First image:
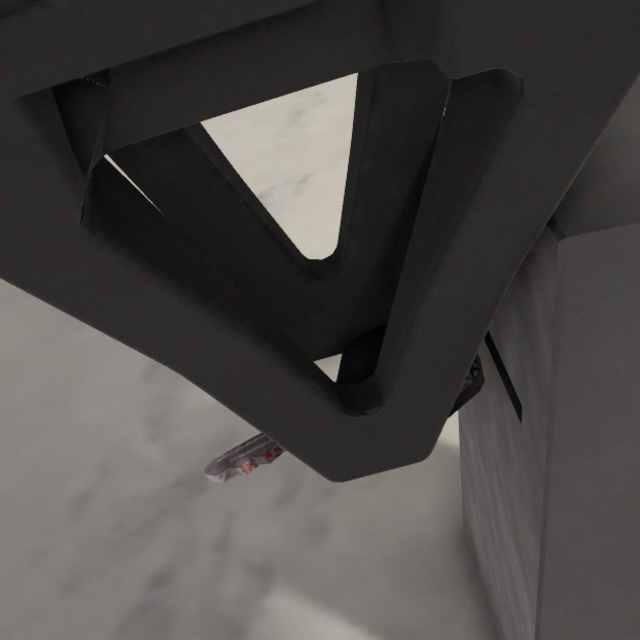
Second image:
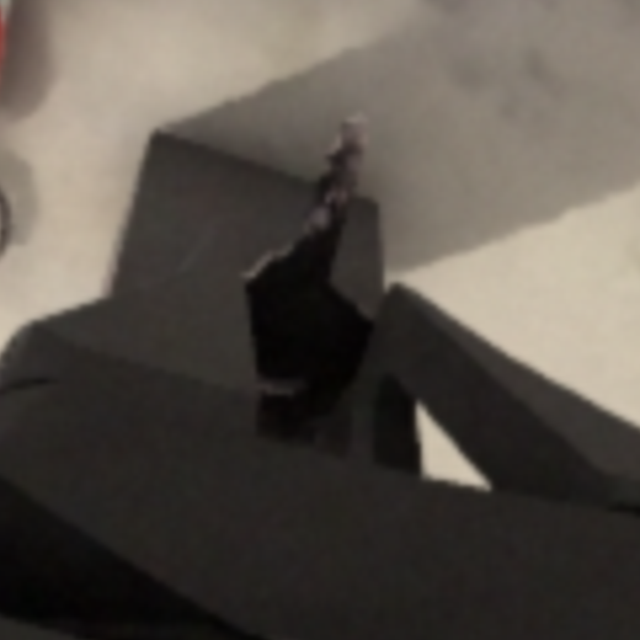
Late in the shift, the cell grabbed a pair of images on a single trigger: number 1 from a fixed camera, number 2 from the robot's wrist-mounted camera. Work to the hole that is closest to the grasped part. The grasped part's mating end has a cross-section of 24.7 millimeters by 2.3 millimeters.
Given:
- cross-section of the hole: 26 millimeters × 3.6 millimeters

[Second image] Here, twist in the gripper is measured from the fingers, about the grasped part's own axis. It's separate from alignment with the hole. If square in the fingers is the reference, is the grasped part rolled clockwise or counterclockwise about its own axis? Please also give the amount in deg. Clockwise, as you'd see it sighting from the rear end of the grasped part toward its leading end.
clockwise, 1°
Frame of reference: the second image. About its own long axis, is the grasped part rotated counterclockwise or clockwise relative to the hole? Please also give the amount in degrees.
clockwise, 1°
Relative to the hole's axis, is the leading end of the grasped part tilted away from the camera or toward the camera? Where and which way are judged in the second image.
toward
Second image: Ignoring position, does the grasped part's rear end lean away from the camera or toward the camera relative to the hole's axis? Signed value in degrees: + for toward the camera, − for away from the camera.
-20
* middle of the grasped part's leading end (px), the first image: [471, 340]
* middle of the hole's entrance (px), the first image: [493, 351]
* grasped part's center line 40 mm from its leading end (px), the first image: [237, 459]
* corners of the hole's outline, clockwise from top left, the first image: [469, 287], [522, 405], [521, 425], [469, 306]
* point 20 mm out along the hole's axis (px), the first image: [353, 378]
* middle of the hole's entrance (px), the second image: [237, 414]
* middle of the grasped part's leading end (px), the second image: [259, 410]
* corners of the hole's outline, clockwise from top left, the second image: [153, 381], [321, 428], [320, 445], [150, 397]
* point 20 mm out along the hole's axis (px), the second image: [282, 318]
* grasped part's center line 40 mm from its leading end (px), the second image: [347, 156]
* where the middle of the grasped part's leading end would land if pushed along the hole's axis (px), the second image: [254, 421]
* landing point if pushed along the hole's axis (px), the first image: [488, 337]
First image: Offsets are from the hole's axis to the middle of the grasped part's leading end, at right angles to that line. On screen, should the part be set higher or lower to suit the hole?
lower
